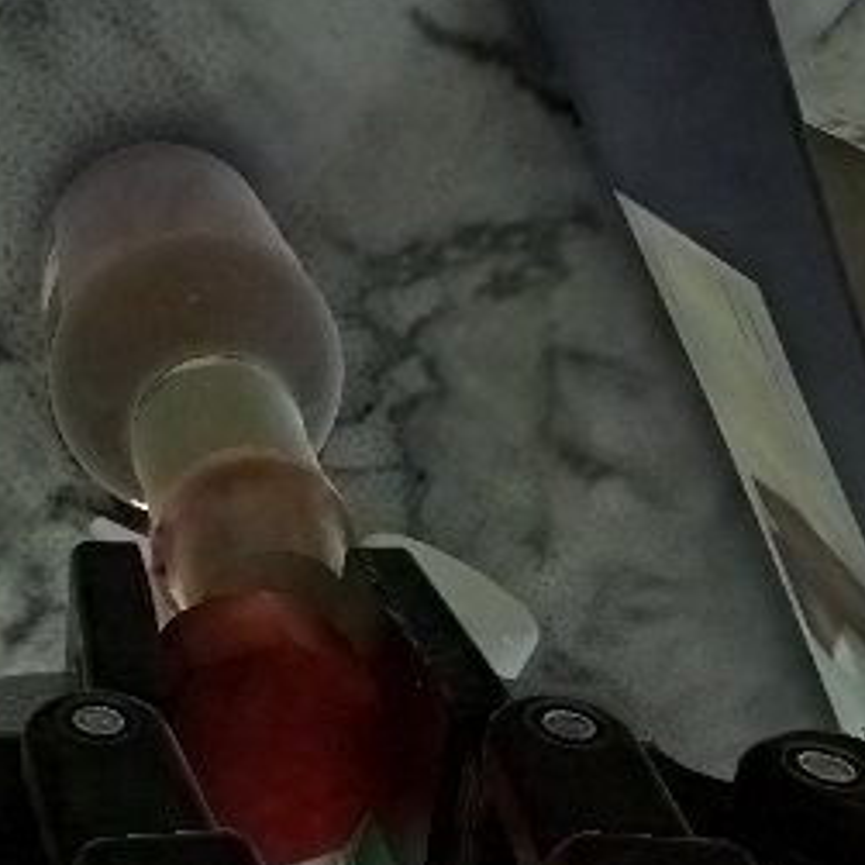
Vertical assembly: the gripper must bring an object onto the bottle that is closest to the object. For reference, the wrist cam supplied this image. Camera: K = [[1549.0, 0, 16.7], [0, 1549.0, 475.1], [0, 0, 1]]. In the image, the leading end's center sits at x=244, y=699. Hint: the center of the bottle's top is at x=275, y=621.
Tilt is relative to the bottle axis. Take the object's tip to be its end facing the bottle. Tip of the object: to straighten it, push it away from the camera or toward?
Toward
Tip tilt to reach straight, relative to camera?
5° toward the camera.
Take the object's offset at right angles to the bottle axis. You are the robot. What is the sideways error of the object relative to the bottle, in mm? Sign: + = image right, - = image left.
-5.7 mm
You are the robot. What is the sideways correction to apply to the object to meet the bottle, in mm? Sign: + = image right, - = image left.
+5.7 mm
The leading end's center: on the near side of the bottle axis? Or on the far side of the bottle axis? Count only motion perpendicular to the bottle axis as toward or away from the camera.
near side
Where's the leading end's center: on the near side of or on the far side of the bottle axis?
near side
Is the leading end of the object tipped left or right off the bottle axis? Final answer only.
left
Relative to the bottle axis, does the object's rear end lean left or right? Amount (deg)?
right, 4 degrees
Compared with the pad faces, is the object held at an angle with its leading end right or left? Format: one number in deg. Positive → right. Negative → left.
0
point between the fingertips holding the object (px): x=229, y=625
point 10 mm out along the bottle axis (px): x=289, y=664
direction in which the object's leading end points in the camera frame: [-0.03, -0.29, 0.96]
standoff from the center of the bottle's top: 18.4 mm
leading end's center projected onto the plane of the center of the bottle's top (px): x=223, y=617
